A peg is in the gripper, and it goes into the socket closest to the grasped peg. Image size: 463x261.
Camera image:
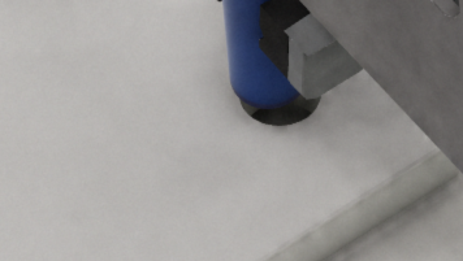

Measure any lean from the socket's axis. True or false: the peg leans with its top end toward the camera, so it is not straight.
True

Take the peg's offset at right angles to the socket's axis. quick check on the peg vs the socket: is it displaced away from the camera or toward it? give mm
away from the camera, 2.3 mm

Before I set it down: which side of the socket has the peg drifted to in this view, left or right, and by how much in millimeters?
Left, 2.2 millimeters

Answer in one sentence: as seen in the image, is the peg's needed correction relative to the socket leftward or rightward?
Its needed correction is rightward.

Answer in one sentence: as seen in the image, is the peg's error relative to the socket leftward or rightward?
Its error is leftward.
